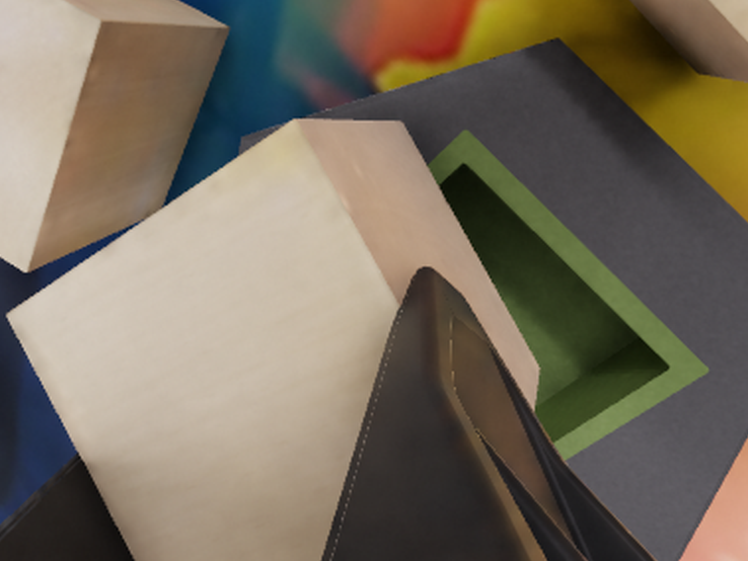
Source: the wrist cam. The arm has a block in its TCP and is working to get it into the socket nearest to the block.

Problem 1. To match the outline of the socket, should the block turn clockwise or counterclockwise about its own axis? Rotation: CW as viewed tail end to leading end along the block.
counterclockwise
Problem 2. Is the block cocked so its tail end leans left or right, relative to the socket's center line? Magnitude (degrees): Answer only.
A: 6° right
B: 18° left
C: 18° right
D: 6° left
D
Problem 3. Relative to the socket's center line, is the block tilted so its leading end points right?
yes
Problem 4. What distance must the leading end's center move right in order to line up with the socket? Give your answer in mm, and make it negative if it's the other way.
25
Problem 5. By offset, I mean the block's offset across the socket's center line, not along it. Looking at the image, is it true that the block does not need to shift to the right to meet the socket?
No
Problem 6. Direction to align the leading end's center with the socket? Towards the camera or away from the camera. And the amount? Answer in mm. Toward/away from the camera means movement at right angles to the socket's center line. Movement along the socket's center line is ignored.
away, 2 mm
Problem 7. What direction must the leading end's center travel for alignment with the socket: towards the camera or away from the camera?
away
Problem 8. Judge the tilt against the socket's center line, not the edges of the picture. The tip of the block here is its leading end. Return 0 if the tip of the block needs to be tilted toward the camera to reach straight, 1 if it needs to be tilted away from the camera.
0
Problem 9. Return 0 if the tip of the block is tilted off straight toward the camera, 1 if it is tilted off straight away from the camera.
1
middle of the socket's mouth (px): (453, 352)
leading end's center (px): (347, 305)
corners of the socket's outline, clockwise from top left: (274, 339), (463, 161), (671, 367), (444, 512)
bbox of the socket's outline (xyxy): [274, 161, 671, 512]
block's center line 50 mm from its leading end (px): (247, 385)
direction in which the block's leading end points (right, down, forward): [0.40, -0.18, 0.90]
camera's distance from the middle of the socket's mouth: 15.3 cm
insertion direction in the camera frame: [0.34, -0.29, 0.90]
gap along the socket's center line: 5 mm
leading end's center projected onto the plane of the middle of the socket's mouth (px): (352, 297)
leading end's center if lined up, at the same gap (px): (451, 361)
